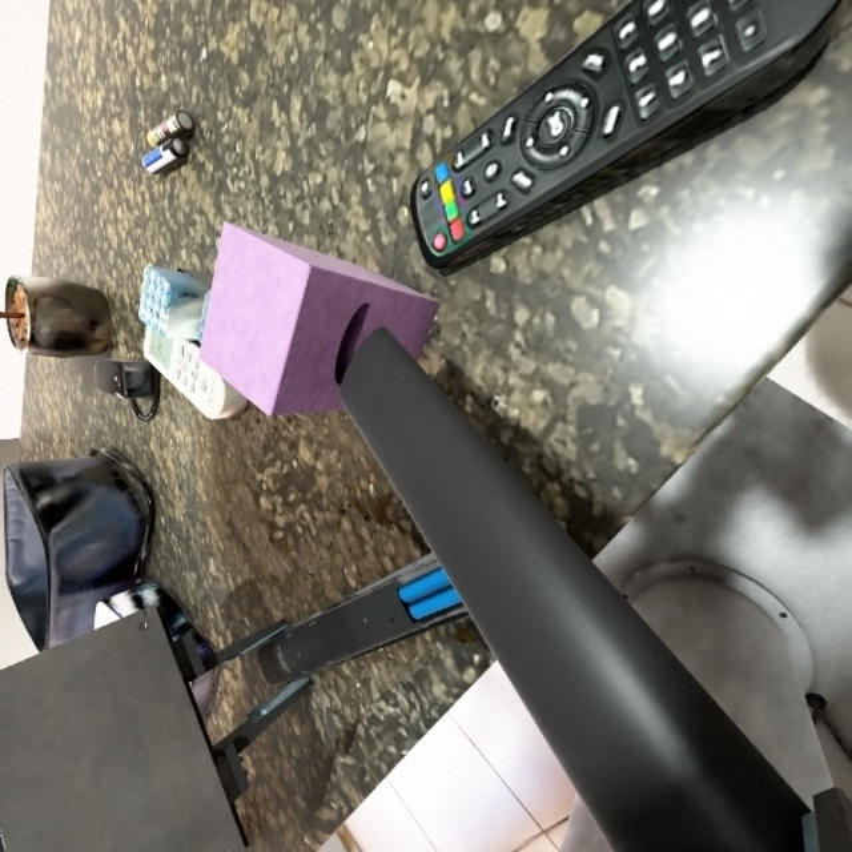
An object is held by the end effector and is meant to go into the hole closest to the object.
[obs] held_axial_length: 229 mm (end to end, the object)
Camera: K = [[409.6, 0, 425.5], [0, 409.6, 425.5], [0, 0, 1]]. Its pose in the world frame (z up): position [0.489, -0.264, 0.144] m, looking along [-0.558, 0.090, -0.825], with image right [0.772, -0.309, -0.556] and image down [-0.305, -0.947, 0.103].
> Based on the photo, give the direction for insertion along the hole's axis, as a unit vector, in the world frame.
[-0.68, 0.74, 0.00]
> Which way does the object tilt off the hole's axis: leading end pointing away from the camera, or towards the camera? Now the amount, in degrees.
away, 13 degrees
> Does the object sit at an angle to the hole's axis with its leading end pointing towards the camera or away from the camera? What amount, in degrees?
away, 13 degrees
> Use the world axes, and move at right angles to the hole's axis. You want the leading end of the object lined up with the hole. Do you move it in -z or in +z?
-z
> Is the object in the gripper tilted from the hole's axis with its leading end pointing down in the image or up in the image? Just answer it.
up
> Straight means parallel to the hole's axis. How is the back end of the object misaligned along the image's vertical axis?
Tilted down
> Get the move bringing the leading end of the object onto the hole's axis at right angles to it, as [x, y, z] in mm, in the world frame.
[1.9, 1.8, -8.5]
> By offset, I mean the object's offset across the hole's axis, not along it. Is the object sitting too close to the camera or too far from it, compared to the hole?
Too close
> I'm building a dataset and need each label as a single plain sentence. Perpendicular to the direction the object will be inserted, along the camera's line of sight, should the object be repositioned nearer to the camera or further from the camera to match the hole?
It should be repositioned further from the camera.
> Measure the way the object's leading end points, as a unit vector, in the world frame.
[-0.51, 0.81, -0.29]
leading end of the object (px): (357, 366)
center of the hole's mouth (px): (348, 345)
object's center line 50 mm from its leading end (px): (415, 450)
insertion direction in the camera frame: [-0.75, -0.49, 0.44]
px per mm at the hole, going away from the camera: 1.6
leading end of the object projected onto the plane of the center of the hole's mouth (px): (331, 350)
